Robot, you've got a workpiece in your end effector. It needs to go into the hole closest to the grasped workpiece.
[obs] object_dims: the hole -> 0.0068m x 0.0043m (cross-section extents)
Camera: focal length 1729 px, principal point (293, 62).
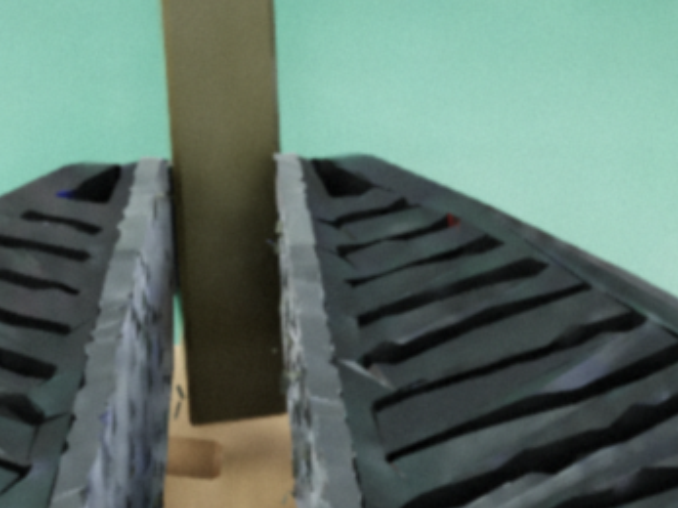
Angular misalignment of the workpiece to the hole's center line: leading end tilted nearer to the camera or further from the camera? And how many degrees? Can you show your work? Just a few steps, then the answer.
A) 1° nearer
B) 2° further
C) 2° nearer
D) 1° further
If it were straight, the workpiece would be seen about 60° from end-on
It's seen about 58° from end-on
Its rear end leans 60 - 58 = 2° nearer to the camera, so its leading end points further from the camera
Answer: B
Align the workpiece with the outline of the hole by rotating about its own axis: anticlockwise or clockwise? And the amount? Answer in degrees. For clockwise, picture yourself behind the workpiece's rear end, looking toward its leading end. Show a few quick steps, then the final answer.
Across its leading end, its midline runs from (186, 416) to (287, 402)
Matched to the hole, that would run from (186, 410) to (288, 407)
So it's rolled about 12° anticlockwise
Answer: clockwise, 12°
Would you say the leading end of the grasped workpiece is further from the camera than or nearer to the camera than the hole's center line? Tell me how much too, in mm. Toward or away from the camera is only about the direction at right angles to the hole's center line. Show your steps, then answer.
Leading end at (237, 409), hole at (163, 454)
Gap along the axis ≈ 3.1 mm
Pushed straight in, it lands at (232, 454)
Its miss has a component of 7.0 px further from the camera
Scale that way ≈ 9.14 px/mm
Offset = 7.0 / 9.14 = 0.8 mm
Answer: further, 0.8 mm
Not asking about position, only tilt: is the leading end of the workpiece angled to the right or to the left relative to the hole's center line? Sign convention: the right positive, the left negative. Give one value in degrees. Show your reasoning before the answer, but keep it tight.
Leading end at (237, 409)
20 mm back along its center line: (219, 90)
If it were straight, that would be at (274, 89)
The difference has a component of 54.3 px to the left
At about 18.3 px/mm, that's 54.3 / 18.3 = 3.0 mm
Its rear end leans asin(3.0 / 20) = 9° that way, so its leading end points to the right
Answer: +9
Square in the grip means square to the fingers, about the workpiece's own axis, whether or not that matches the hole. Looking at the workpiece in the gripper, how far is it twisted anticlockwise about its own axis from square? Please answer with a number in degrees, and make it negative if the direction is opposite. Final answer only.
+10
